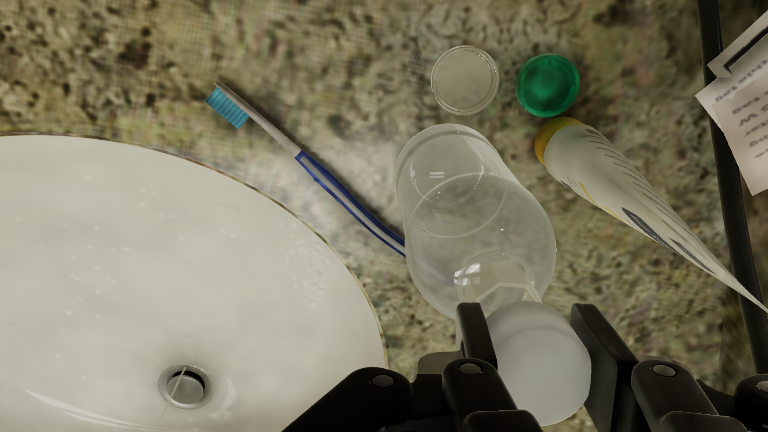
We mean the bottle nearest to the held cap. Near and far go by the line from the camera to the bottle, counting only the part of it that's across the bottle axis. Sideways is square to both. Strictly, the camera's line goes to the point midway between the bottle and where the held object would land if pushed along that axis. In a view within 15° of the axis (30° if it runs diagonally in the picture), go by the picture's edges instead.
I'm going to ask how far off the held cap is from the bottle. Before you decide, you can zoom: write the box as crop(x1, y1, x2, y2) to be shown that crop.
crop(440, 230, 640, 430)
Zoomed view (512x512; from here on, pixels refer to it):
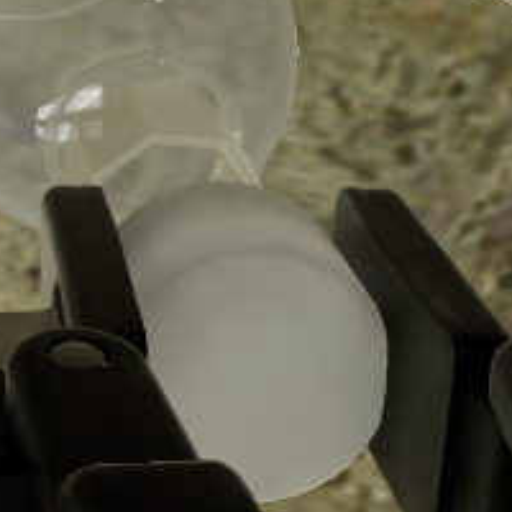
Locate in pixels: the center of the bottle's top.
(172, 213)
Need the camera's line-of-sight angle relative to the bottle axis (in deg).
34°
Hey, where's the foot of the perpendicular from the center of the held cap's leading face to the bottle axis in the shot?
(215, 316)
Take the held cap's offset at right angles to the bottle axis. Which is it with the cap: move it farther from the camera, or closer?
Move it farther from the camera, 2 mm.
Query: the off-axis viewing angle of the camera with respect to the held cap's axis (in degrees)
26°
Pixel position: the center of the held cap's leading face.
(215, 302)
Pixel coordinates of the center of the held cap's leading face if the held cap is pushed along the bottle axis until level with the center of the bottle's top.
(172, 200)
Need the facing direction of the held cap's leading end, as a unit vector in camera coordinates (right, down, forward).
[0.04, -0.18, 0.98]
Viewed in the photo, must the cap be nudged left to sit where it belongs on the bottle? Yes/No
Yes
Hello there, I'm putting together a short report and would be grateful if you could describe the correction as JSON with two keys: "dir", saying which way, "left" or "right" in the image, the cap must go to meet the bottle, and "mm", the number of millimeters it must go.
{"dir": "left", "mm": 1}
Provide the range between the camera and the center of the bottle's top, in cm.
19.0 cm
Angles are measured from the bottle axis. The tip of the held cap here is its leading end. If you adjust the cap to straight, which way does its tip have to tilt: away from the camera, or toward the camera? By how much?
Toward the camera, 11 degrees
